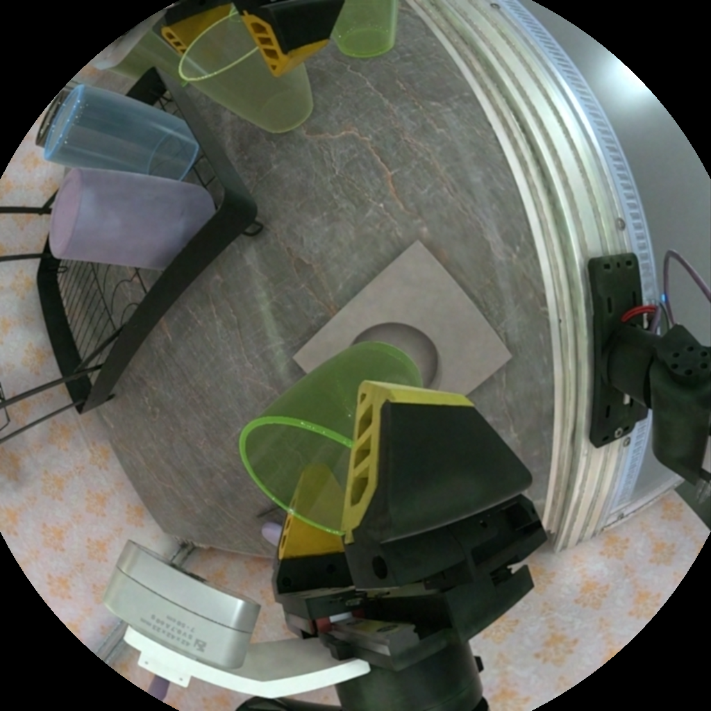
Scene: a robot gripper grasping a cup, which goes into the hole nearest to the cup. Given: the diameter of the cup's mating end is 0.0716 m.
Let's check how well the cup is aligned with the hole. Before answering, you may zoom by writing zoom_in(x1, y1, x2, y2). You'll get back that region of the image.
zoom_in(260, 310, 530, 580)
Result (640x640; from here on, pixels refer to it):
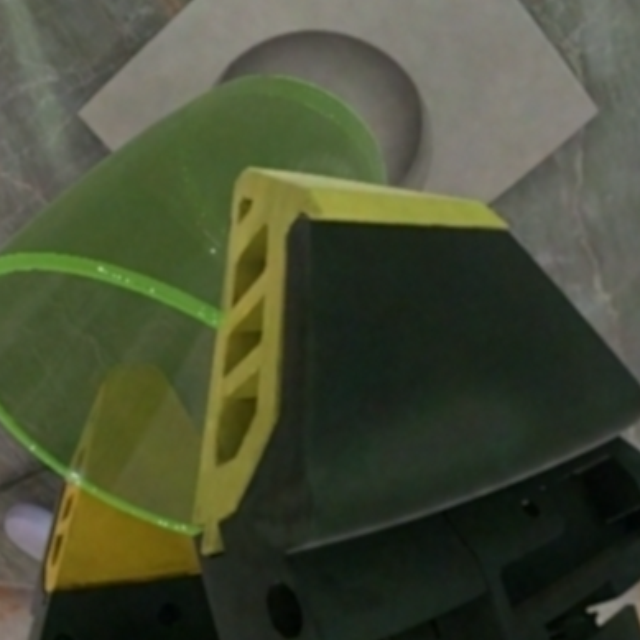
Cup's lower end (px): (279, 172)
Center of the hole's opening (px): (314, 149)
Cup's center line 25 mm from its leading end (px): (251, 224)
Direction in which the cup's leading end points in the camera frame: [0.35, -0.45, 0.82]
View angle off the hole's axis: 18 deg
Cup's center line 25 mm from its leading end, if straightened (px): (271, 205)
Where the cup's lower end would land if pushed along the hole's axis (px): (285, 152)

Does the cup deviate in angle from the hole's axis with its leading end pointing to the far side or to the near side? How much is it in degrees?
15 deg to the near side

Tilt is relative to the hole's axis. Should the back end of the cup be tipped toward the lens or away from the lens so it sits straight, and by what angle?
Toward the lens, 15°

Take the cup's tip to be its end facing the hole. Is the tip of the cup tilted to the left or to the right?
The tip is tilted to the right.

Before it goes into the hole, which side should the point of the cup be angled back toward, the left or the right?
It should be angled back toward the left.

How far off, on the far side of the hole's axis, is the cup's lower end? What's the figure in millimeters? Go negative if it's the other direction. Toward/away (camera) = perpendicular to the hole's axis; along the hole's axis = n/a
+2.8
